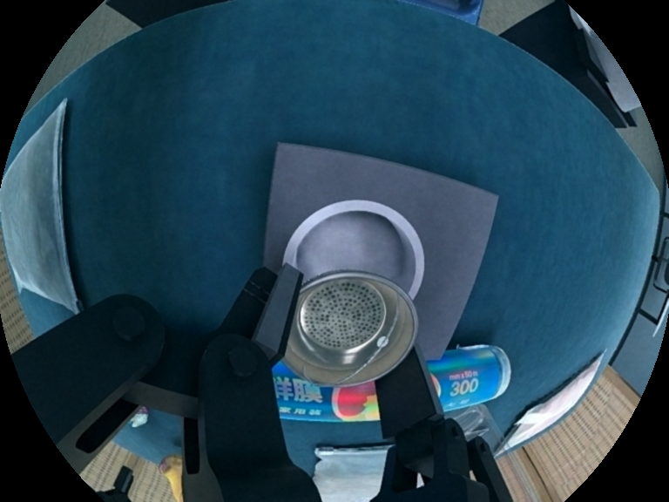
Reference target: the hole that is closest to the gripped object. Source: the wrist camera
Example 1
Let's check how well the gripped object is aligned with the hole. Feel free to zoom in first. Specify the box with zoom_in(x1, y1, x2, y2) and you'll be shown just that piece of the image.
zoom_in(140, 80, 460, 400)
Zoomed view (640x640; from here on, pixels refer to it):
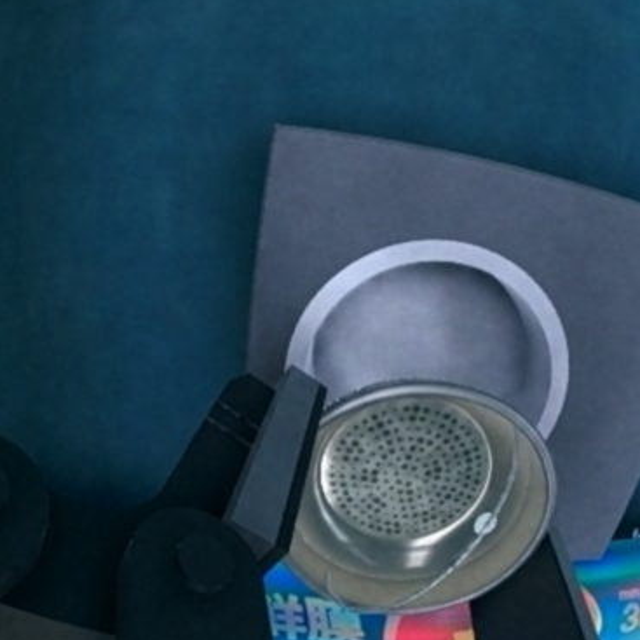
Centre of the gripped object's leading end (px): (406, 473)
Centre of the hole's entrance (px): (431, 388)
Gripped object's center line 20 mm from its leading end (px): (419, 540)
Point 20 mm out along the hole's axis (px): (446, 430)
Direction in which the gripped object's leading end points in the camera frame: [-0.07, -0.30, 0.95]
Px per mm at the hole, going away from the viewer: 4.0
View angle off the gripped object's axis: 34°
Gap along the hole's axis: 18.4 mm
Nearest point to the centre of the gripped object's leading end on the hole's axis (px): (444, 426)
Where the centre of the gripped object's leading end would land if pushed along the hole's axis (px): (400, 430)
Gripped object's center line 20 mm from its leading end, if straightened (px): (416, 540)
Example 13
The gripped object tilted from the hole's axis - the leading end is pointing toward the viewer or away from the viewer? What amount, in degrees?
0°
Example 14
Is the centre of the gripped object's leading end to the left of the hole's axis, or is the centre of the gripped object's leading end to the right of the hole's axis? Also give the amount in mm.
9.3 mm left
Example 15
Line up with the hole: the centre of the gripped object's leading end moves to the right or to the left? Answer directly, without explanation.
Right
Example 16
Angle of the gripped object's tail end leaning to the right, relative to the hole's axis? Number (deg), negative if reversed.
1
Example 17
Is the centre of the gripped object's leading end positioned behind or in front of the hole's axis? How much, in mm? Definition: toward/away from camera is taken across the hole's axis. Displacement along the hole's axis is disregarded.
8.6 mm behind
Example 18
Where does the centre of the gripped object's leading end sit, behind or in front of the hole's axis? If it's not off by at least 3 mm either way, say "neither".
Behind
